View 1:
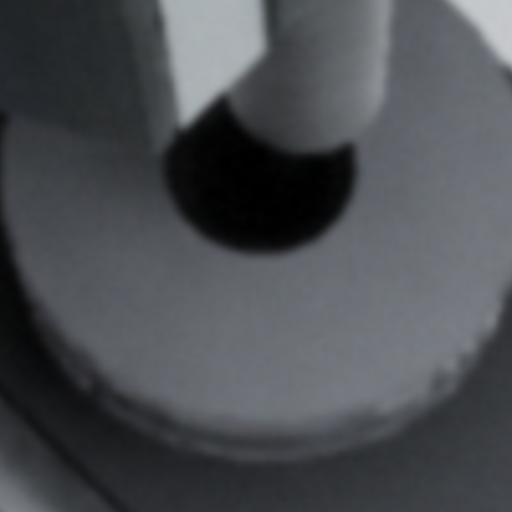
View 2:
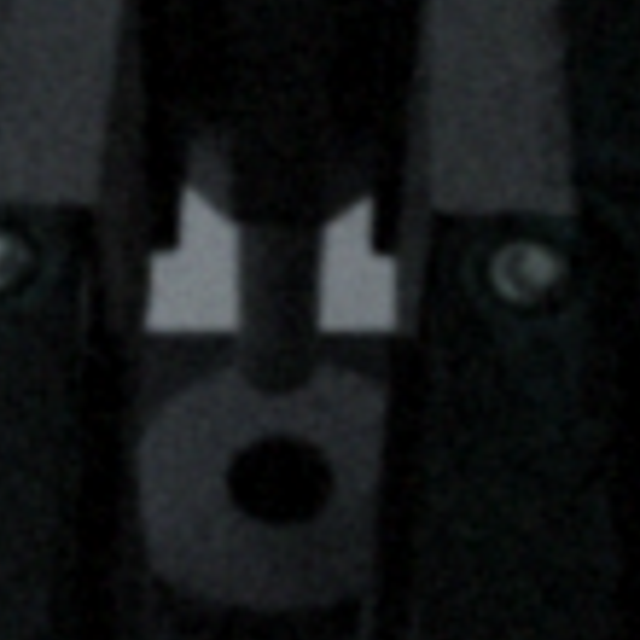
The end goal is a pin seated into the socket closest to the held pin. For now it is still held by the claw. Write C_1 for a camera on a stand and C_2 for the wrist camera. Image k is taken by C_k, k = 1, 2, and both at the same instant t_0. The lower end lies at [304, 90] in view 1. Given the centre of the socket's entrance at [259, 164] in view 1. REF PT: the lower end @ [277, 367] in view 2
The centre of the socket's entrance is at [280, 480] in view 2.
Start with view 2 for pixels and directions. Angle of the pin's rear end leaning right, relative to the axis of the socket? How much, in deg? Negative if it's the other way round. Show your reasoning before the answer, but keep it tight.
Lower end at [277, 367]
30 mm back along its center line: [282, 101]
If it were straight, that would be at [271, 92]
The difference has a component of 11.0 px right
At about 15.97 px/mm, that's 11.0 / 15.97 = 0.7 mm
Its rear end leans asin(0.7 / 30) = 1° that way, so its lower end points left
Answer: 1
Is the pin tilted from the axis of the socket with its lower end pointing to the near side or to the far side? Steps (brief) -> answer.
Lower end at [277, 367]
30 mm back along its center line: [282, 101]
If it were straight, that would be at [271, 92]
The difference has a component of 9.8 px to the near side
At about 11.66 px/mm, that's 9.8 / 11.66 = 0.8 mm
Its rear end leans asin(0.8 / 30) = 2° that way, so its lower end points to the far side
Answer: far side
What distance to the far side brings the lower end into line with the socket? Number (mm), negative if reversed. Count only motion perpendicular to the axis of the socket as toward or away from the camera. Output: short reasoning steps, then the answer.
View 2: lower end at [277, 367], socket at [280, 480]
View 1: lower end at [304, 90], socket at [259, 164]
Let g be the gap along the axis, d the offset away from view 2's camera, and s the offset to the right in view 2
s ≈ -0.1 mm
In view 2 it looks 8.4 mm out along the axis: 0.53 g + 0.85 d = 8.4
In view 1 it looks 3.0 mm out along the axis: 0.33 g - 0.59 d - 0.73 s = 3.0
Solving: g = 12.5 mm, d = 2.1 mm
Answer: -2.1
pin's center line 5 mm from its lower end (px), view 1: [304, 41]
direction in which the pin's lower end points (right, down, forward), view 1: [0.22, 0.39, 0.90]
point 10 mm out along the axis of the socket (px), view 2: [278, 410]
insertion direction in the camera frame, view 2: [0.02, 0.66, 0.75]
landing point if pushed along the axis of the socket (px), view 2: [278, 458]
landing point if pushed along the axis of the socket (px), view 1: [295, 192]
